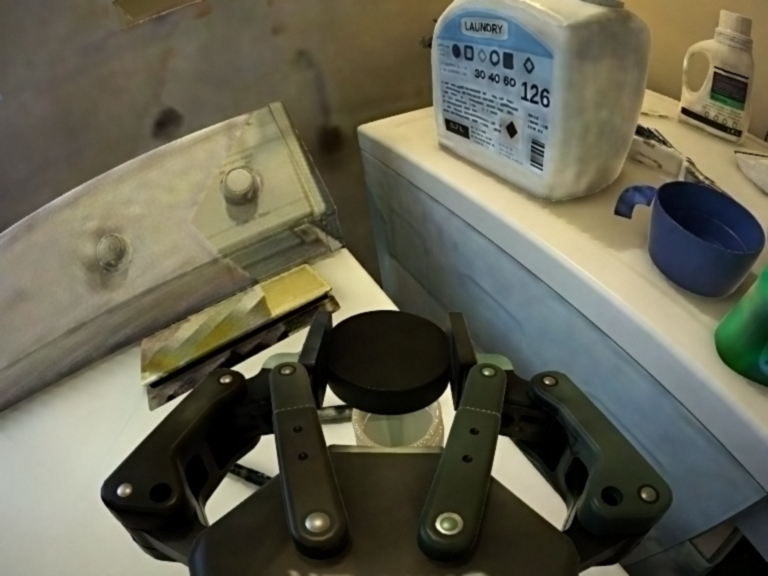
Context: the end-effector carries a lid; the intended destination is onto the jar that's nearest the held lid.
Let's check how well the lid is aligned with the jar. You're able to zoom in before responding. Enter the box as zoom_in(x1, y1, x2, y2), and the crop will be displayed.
zoom_in(270, 260, 500, 490)
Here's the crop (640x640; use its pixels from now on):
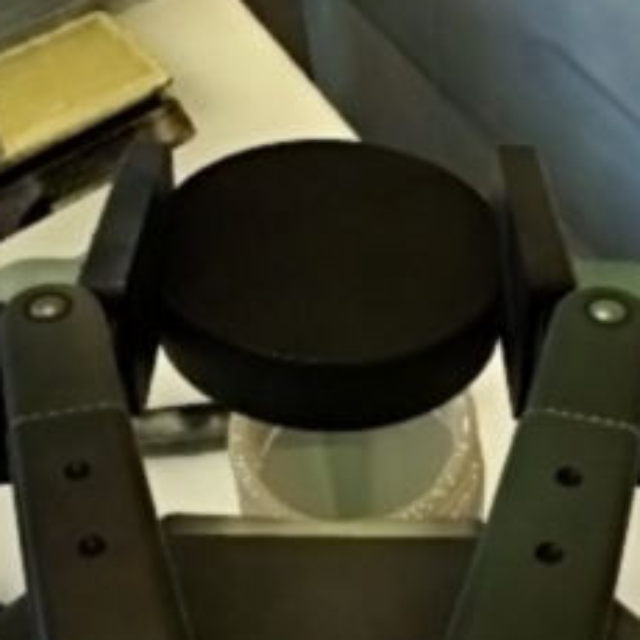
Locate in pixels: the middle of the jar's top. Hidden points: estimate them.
(350, 425)
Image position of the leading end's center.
(327, 304)
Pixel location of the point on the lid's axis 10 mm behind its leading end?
(328, 253)
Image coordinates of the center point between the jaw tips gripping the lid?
(329, 191)
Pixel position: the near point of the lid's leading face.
(359, 435)
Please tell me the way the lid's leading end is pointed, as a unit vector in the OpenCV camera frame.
[-0.01, 0.86, 0.51]
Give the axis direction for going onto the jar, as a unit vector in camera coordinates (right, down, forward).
[0.12, 0.73, 0.67]
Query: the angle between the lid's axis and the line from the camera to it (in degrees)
47
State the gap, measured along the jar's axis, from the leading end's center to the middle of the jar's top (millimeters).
37.0
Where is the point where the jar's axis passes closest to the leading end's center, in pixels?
(326, 304)
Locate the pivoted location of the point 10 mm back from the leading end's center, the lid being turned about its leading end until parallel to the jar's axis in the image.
(318, 264)
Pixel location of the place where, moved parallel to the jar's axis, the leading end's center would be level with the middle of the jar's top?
(351, 425)
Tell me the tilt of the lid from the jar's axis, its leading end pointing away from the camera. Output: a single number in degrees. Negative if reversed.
-11
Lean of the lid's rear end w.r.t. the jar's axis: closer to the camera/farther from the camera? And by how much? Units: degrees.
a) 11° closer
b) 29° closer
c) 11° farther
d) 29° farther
c
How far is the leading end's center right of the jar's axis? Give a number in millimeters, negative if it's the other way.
+0.1
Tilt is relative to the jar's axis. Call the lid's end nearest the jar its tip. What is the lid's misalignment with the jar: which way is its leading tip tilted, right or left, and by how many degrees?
Left, 9 degrees
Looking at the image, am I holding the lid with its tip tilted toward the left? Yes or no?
Yes
